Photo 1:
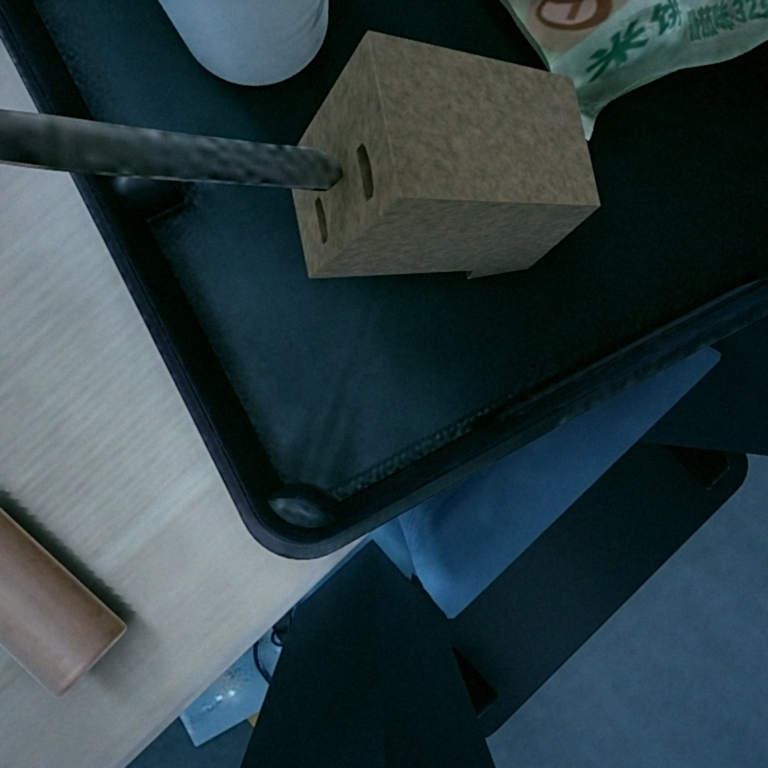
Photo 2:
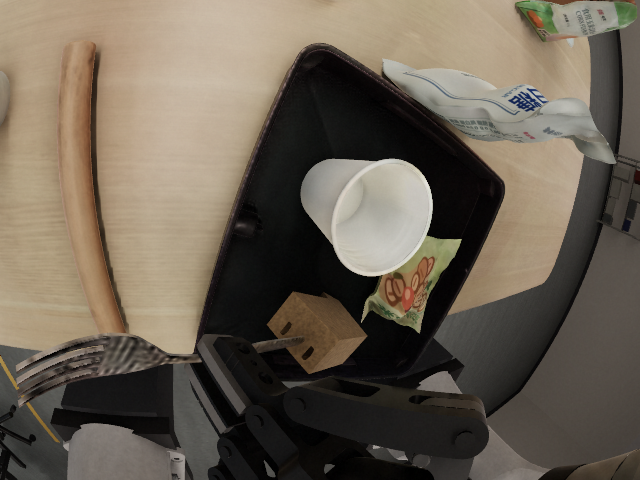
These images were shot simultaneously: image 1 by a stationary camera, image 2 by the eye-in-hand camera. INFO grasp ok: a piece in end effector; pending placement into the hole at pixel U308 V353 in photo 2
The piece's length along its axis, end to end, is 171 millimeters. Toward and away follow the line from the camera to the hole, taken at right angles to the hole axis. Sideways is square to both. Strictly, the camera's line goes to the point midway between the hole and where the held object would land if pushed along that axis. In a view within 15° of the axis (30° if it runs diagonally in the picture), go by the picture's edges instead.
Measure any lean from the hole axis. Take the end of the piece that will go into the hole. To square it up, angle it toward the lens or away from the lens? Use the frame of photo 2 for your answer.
Toward the lens
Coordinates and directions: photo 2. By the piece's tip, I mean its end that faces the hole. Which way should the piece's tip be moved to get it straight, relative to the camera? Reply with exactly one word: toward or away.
toward
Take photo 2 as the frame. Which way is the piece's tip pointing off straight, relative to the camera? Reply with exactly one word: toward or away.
away
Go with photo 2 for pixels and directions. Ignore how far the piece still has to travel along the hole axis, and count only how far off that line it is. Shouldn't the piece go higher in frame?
No
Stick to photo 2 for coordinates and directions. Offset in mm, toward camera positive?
-1.8 mm
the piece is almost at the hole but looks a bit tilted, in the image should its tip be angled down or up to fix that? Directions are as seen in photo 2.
its tip should be angled down.
